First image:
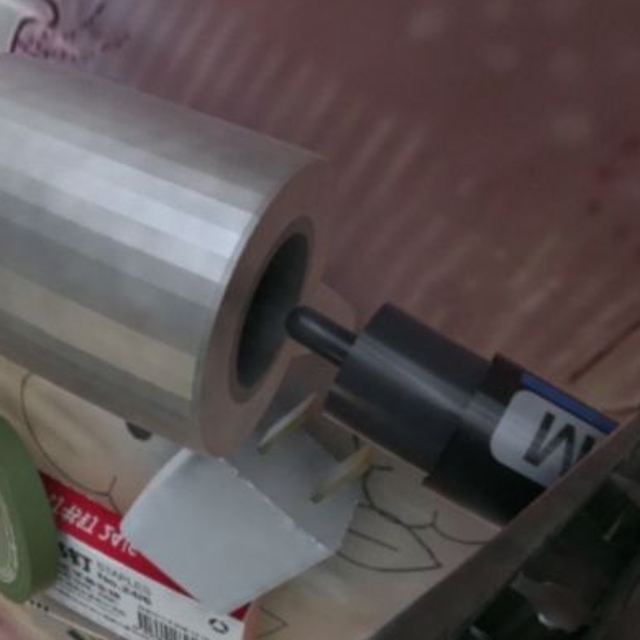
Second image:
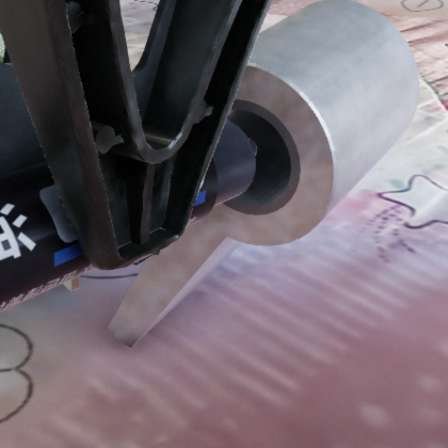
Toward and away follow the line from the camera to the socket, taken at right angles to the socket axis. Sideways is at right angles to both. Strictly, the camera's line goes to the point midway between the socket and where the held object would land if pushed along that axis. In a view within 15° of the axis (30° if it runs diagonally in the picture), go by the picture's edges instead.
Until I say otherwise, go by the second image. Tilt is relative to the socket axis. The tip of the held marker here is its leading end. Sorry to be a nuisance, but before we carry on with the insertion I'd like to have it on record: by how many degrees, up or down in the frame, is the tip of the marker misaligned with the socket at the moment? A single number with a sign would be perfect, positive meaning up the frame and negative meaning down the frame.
-10°

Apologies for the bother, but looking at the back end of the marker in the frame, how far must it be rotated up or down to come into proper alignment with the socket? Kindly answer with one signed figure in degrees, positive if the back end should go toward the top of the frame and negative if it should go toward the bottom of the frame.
-10°

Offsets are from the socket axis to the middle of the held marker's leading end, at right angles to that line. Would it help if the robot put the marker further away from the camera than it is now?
Yes

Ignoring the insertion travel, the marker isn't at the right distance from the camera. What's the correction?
Move it farther from the camera.

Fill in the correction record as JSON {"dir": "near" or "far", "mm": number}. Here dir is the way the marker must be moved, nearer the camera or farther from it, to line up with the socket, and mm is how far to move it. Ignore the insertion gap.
{"dir": "far", "mm": 4}

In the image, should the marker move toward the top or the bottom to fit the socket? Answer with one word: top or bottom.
bottom

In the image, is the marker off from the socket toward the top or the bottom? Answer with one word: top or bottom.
top

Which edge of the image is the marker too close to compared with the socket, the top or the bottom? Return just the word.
top
